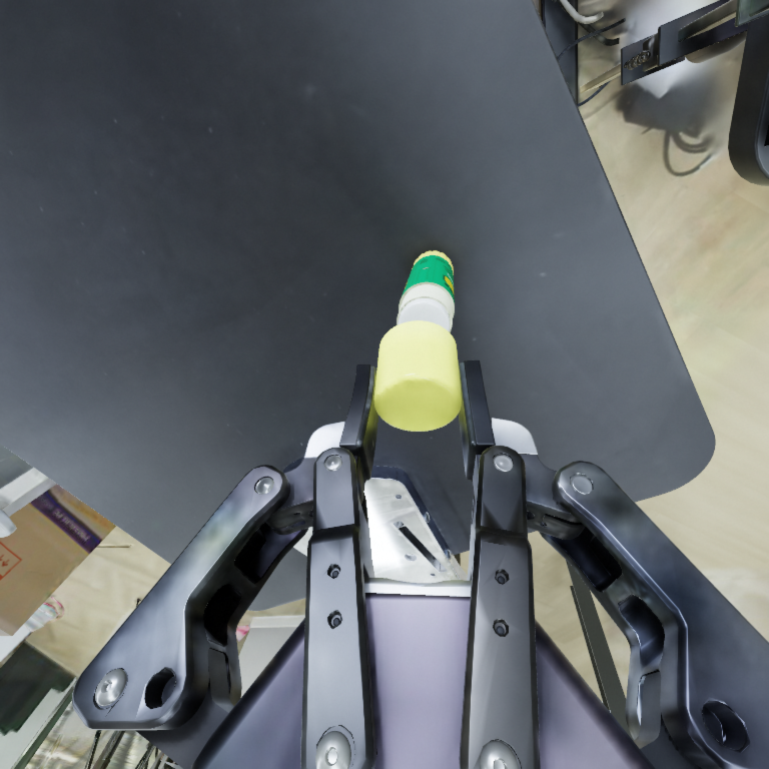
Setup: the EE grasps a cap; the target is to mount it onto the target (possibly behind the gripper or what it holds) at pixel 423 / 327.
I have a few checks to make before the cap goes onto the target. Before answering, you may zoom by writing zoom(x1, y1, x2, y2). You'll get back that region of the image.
zoom(330, 230, 530, 430)
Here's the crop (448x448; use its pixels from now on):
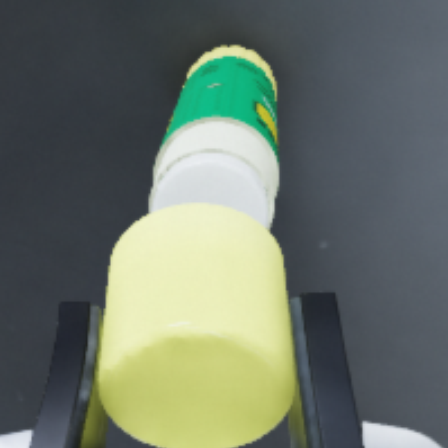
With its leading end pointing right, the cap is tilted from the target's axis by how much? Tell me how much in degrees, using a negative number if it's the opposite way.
-6
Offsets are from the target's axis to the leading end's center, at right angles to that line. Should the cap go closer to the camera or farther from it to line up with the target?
Farther
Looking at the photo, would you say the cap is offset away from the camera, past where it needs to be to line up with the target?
No
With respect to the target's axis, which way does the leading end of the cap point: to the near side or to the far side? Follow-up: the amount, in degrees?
near side, 15°
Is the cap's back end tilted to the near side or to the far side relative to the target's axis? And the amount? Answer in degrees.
far side, 15°
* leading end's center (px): [195, 272]
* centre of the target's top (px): [208, 218]
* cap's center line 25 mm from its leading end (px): [195, 378]
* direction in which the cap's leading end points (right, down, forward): [0.07, -0.73, 0.68]
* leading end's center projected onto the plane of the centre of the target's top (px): [206, 211]
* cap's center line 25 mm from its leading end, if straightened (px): [183, 343]
